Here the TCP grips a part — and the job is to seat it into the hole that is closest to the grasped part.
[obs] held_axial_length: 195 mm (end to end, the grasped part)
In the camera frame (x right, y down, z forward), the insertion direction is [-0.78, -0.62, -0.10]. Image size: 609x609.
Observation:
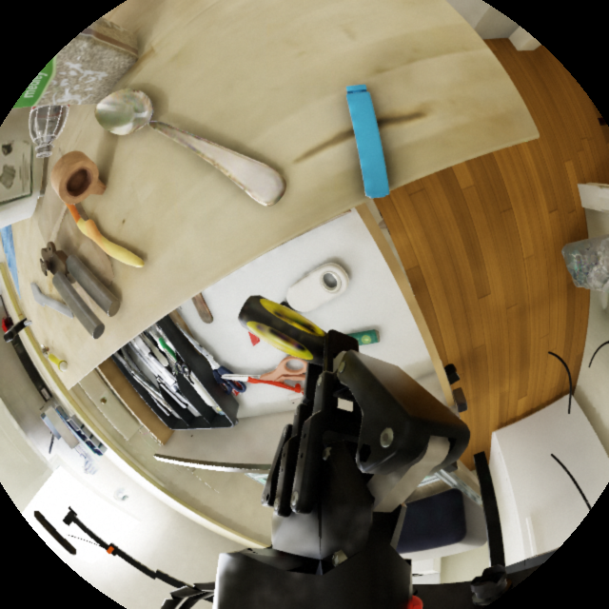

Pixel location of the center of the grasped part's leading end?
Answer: (243, 306)

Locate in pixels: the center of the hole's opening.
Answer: (79, 182)

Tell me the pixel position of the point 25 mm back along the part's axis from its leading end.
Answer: (276, 325)

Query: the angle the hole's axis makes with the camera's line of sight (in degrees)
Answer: 36

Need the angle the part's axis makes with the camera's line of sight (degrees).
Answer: 79

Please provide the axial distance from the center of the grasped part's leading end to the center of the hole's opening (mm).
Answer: 180.0

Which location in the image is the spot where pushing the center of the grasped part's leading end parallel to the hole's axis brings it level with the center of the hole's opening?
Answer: (99, 179)

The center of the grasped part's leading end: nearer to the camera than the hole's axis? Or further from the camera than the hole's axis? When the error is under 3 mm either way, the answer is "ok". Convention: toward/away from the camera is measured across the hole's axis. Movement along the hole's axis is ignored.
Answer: Further

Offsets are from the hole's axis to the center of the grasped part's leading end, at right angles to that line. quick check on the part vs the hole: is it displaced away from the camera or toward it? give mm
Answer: away from the camera, 16.0 mm

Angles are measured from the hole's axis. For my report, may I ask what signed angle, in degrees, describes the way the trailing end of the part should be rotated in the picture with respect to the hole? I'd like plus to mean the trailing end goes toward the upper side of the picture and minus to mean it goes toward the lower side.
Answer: -9°

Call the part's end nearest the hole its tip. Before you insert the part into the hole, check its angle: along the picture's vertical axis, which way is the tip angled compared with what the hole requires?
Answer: Down

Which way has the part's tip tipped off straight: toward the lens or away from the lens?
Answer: Away from the lens, by 6°.

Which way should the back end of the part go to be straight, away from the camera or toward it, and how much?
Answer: Away from the camera, 6 degrees.

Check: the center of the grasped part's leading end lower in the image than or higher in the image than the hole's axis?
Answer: Higher

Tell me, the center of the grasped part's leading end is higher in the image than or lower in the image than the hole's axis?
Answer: Higher

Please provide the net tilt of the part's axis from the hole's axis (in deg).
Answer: 11
